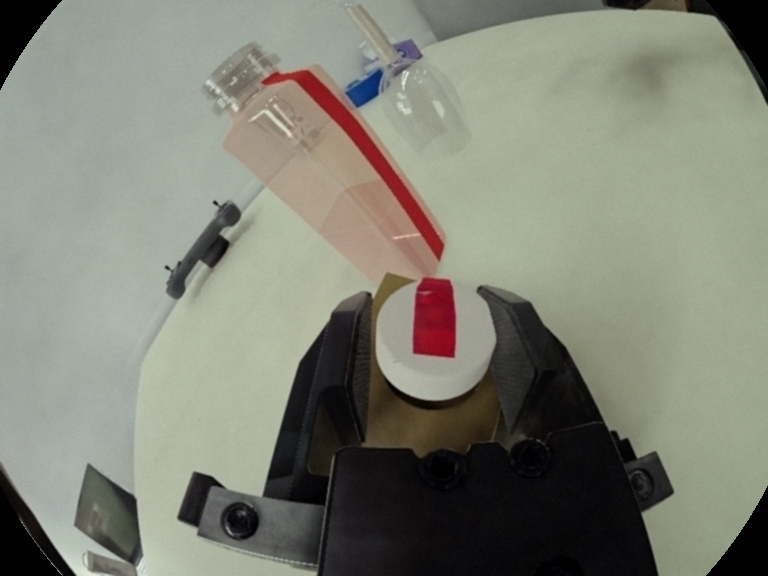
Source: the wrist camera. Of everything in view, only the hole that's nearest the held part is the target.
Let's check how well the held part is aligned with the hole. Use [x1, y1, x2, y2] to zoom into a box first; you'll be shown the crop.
[350, 250, 540, 440]
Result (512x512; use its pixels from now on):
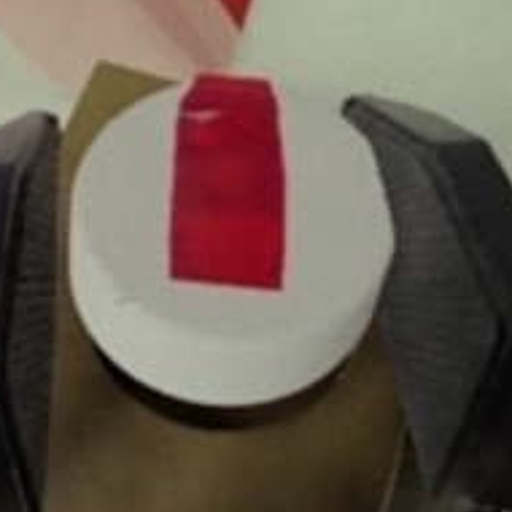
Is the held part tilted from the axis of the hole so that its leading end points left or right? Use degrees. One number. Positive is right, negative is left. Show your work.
Leading end at [227, 258]
10 mm back along its center line: [234, 216]
If it were straight, that would be at [232, 224]
The difference has a component of 0.7 px right
At about 8.43 px/mm, that's 0.7 / 8.43 = 0.1 mm
Its back end leans asin(0.1 / 10) = 1° that way, so its leading end points left
Answer: -1
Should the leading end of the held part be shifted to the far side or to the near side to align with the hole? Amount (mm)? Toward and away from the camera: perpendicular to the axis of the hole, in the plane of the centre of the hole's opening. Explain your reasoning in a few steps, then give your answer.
Leading end at [227, 258], hole at [228, 289]
Gap along the axis ≈ 12.4 mm
Pushed straight in, it lands at [221, 292]
Its miss has a component of 4.3 px to the near side
Scale that way ≈ 6.51 px/mm
Offset = 4.3 / 6.51 = 0.7 mm
Answer: Far side, 0.7 mm
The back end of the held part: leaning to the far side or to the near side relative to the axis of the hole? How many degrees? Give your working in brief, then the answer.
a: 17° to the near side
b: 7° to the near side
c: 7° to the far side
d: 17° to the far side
Leading end at [227, 258]
10 mm back along its center line: [234, 216]
If it were straight, that would be at [232, 224]
The difference has a component of 9.3 px to the far side
At about 7.59 px/mm, that's 9.3 / 7.59 = 1.2 mm
Its back end leans asin(1.2 / 10) = 7° that way, so its leading end points to the near side
Answer: c
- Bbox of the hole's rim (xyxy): [83, 165, 369, 430]
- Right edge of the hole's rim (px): [370, 308]
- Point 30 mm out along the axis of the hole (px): [244, 190]
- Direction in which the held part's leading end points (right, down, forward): [0.06, 0.66, 0.75]
